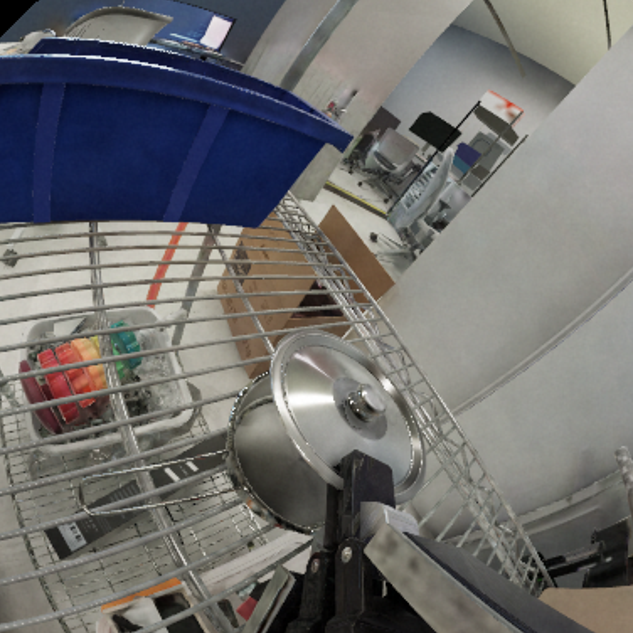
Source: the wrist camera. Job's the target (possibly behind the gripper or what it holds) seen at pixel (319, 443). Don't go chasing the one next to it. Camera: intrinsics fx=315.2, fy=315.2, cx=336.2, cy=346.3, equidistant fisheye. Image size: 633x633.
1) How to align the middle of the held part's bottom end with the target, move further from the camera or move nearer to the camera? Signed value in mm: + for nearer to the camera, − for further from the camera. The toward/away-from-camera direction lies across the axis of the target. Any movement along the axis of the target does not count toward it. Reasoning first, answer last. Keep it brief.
Leading end at (355, 412), target at (319, 443)
Gap along the axis ≈ 29.1 mm
Pushed straight on, it lands at (324, 435)
Its miss has a component of 8.5 px further from the camera
Scale that way ≈ 1.43 px/mm
Offset = 8.5 / 1.43 = 5.9 mm
Answer: 5.9
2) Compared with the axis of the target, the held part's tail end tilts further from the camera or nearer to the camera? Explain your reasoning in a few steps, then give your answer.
If it were straight, the held part would be seen about 47° from end-on
It's seen about 57° from end-on
Its tail end leans 57 - 47 = 10° further from the camera, so its leading end points nearer to the camera
Answer: Further
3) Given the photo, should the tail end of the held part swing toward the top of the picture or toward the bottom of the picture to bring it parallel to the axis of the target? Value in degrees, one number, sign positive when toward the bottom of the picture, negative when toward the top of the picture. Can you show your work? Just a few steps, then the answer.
Leading end at (355, 412)
10 mm back along its center line: (369, 401)
If it were straight, that would be at (367, 402)
The difference has a component of 0.1 px toward the top of the picture
At about 2.14 px/mm, that's 0.1 / 2.14 = 0.0 mm
Its tail end leans asin(0.0 / 10) = 0° that way
Answer: 0
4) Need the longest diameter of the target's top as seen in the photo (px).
183 px
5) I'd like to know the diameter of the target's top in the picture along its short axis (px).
147 px
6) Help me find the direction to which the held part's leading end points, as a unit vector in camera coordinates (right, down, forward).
[-0.63, 0.62, 0.46]
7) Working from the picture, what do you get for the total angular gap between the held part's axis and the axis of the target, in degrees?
11°
